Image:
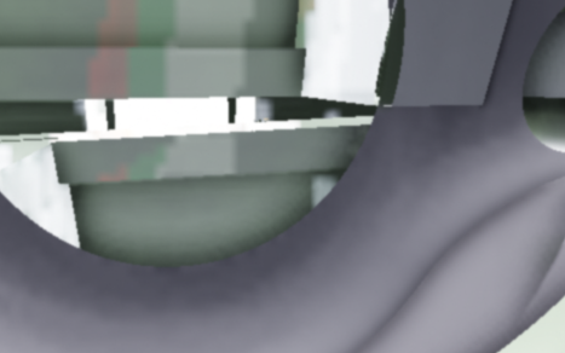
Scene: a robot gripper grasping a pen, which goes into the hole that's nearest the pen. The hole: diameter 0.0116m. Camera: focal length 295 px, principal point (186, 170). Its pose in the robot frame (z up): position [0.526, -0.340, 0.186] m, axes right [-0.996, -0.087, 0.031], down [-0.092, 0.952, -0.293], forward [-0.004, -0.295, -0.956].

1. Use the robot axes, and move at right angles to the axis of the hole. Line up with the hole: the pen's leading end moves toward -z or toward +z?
-z
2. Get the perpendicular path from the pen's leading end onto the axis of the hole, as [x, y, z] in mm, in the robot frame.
[-9.3, -1.4, -4.0]
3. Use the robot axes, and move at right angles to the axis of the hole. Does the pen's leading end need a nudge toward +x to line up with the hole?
No
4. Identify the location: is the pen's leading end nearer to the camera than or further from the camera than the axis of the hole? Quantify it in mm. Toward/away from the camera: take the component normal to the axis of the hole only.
Nearer, 4.3 mm
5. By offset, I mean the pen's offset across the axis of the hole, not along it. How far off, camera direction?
4.3 mm too close to the camera.
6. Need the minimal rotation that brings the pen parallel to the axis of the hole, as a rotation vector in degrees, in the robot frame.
[-8, -1, 0]
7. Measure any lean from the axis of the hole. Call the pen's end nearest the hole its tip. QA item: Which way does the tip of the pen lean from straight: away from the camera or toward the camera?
The tip leans 8° away from the camera.
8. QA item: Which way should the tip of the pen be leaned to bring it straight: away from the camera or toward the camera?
The tip should be leaned 8° toward the camera.
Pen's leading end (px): (168, 99)
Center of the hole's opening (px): (187, 95)
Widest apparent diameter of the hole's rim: 24 px
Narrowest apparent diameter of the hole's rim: 13 px
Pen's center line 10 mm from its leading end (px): (169, 116)
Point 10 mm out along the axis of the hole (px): (189, 113)
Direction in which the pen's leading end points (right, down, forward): [-0.07, -0.90, 0.42]
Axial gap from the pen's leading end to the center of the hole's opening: 4.1 mm
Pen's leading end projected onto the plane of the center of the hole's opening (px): (168, 91)
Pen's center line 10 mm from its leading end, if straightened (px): (169, 118)
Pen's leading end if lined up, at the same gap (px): (188, 102)
